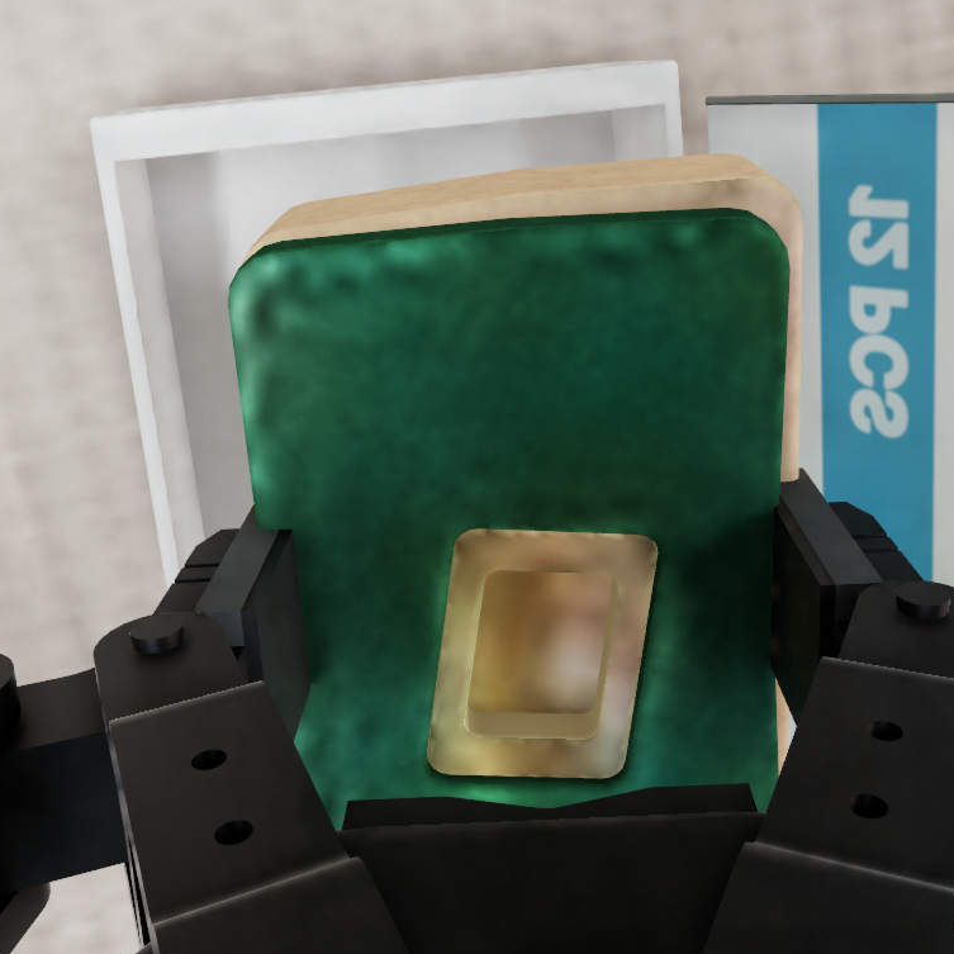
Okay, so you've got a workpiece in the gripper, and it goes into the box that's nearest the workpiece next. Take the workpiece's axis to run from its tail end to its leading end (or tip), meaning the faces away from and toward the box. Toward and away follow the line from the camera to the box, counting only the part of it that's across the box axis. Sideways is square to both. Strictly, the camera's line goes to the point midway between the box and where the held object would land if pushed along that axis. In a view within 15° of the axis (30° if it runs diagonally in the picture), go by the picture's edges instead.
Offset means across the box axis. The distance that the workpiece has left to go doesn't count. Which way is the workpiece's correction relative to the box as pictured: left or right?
Left
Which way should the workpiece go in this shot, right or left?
It should go left.
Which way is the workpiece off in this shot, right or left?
It's off to the right.
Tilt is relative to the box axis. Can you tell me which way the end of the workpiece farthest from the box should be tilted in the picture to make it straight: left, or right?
Right
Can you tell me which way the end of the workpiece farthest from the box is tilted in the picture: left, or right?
Left
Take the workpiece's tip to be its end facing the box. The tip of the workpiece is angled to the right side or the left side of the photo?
It is angled to the right side.
